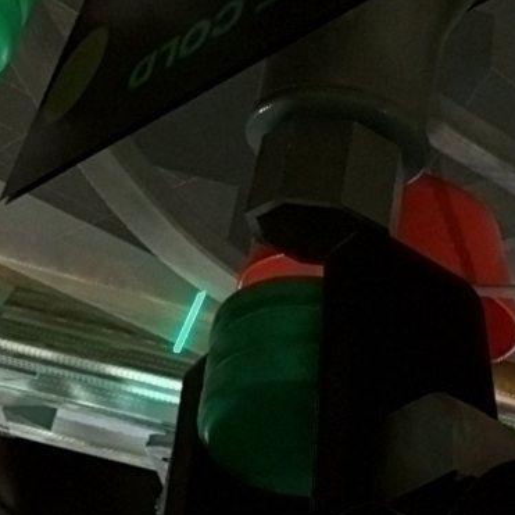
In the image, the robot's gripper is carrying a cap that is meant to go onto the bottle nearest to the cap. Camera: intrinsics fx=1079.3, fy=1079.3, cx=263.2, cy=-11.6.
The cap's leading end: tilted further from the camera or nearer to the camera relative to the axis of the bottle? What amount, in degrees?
17° further
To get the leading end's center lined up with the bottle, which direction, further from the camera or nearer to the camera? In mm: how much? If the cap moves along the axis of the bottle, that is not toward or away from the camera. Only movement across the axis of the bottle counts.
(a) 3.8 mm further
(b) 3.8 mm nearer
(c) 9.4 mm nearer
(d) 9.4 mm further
c
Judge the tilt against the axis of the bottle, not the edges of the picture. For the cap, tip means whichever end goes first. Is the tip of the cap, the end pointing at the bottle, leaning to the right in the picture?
No
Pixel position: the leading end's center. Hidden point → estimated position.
[307, 336]
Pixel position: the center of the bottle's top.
[318, 235]
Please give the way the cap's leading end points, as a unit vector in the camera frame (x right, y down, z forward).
[0.09, -0.58, 0.81]
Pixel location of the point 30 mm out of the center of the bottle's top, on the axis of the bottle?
[275, 475]
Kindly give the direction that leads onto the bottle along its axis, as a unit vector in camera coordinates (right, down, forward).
[0.19, -0.77, 0.60]
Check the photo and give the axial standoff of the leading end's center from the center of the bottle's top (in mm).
10.0
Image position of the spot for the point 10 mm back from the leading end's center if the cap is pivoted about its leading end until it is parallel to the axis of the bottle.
[294, 413]
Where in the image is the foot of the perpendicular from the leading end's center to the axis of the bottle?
[305, 308]
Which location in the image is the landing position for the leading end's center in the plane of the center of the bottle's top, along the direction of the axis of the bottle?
[320, 265]
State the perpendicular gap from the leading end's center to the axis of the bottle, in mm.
9.4
